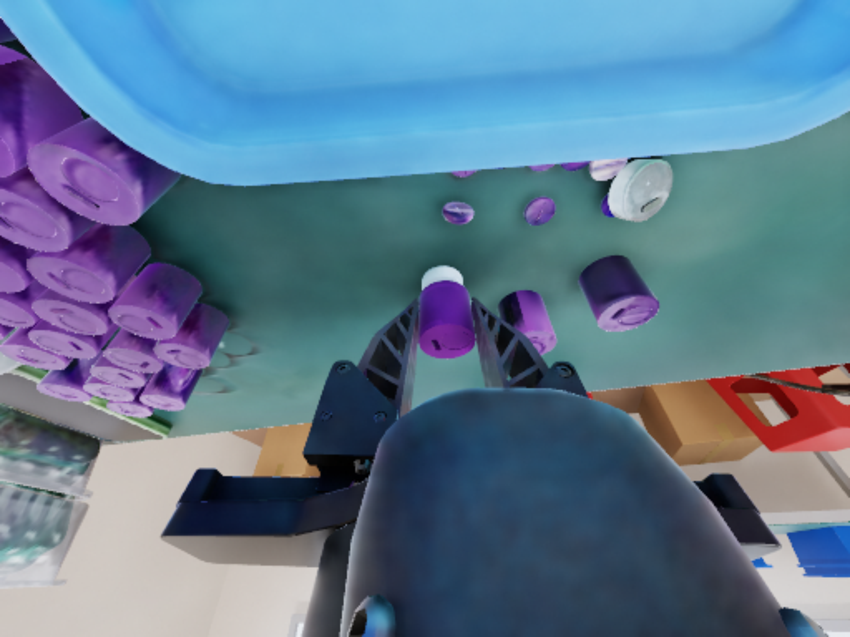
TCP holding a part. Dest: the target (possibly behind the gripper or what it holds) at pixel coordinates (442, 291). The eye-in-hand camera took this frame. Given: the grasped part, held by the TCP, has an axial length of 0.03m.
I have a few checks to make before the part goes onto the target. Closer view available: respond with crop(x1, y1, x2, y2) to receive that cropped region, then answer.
crop(370, 210, 540, 380)
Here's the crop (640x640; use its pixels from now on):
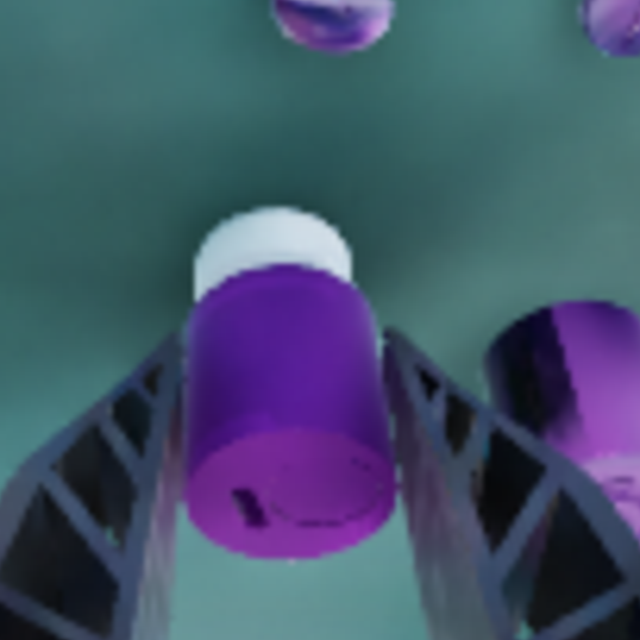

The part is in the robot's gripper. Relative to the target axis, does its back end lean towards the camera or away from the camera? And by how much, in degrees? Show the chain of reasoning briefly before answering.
If it were straight, the part would be seen about 47° from end-on
It's seen about 44° from end-on
Its back end leans 47 - 44 = 3° towards the camera, so its leading end points away from the camera
Final answer: 3° towards

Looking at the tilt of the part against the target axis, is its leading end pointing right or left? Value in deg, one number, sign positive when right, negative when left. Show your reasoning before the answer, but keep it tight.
Leading end at (279, 334)
30 mm back along its center line: (291, 499)
If it were straight, that would be at (292, 505)
The difference has a component of 0.6 px left
At about 7.87 px/mm, that's 0.6 / 7.87 = 0.1 mm
Its back end leans asin(0.1 / 30) = 0° that way
Final answer: 0

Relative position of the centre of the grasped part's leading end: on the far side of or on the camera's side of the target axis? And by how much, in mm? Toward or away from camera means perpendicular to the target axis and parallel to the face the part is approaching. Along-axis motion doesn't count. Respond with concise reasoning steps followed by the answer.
Leading end at (279, 334), target at (274, 305)
Gap along the axis ≈ 3.5 mm
Pushed straight on, it lands at (278, 316)
Its miss has a component of 11.9 px away from the camera
Scale that way ≈ 4.81 px/mm
Offset = 11.9 / 4.81 = 2.5 mm
Final answer: 2.5 mm to the far side
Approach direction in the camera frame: [-0.01, -0.77, 0.64]
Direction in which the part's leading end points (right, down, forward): [-0.01, -0.74, 0.67]
